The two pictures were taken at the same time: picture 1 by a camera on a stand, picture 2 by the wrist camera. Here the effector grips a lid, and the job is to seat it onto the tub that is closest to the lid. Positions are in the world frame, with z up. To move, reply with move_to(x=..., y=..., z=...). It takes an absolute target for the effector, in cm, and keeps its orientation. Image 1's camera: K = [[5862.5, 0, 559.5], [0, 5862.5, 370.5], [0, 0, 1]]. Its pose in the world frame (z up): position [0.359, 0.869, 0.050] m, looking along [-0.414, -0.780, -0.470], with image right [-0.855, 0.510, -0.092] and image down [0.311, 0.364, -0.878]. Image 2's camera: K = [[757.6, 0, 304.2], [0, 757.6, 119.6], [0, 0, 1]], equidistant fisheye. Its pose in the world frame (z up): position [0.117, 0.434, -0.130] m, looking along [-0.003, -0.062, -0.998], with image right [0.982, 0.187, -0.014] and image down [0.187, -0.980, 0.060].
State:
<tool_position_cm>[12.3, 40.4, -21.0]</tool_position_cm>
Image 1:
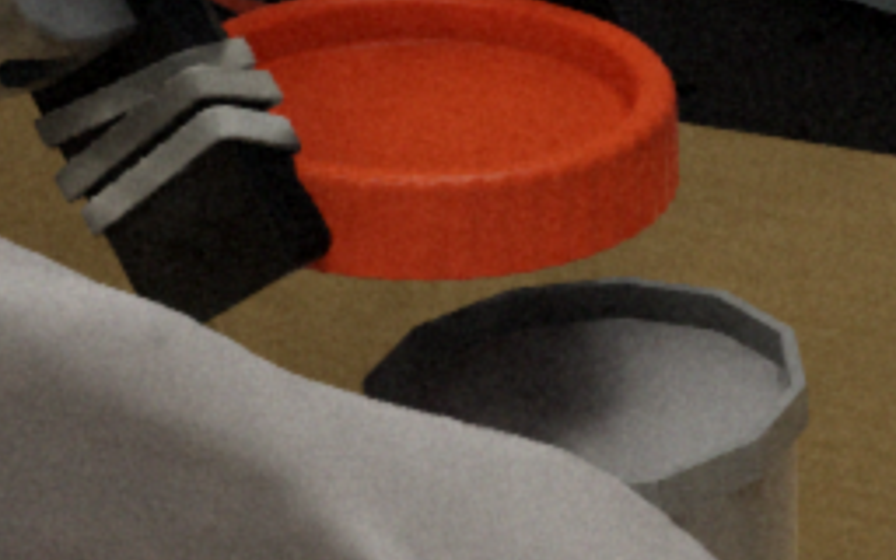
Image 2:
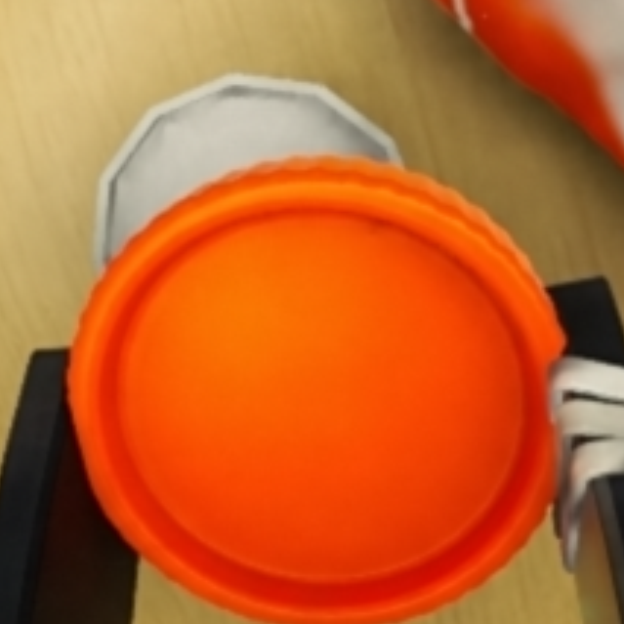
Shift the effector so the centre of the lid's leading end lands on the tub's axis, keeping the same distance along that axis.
move_to(x=11.2, y=41.3, z=-21.0)
